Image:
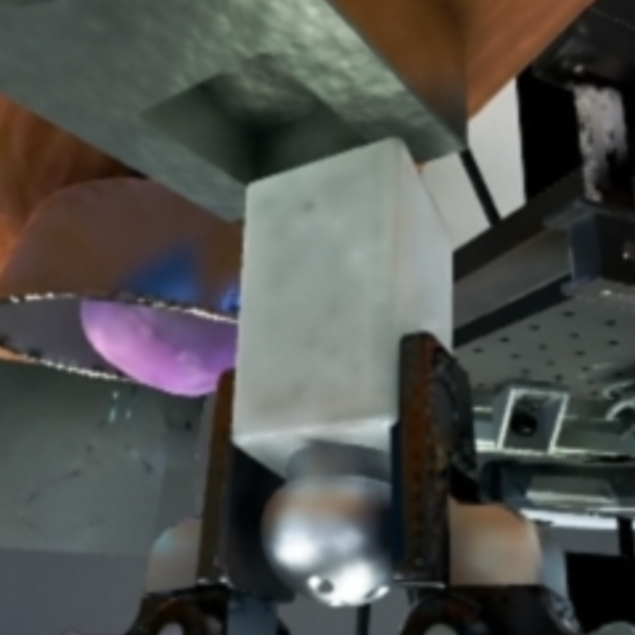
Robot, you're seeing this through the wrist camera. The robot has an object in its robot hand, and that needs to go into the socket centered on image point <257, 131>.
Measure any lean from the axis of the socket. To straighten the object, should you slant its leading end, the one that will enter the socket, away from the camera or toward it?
toward
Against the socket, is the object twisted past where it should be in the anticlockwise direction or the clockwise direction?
clockwise
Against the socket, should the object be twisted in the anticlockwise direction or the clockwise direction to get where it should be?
anticlockwise
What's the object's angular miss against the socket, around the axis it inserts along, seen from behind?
10 degrees clockwise
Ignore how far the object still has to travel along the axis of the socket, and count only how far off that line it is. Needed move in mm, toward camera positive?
11.4 mm
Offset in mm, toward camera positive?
-11.4 mm
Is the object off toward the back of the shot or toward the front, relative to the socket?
Toward the back
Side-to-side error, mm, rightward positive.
22.1 mm
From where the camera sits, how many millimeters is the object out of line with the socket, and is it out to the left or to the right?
22.1 mm, to the right
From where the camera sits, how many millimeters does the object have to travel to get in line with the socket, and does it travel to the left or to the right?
22.1 mm, to the left
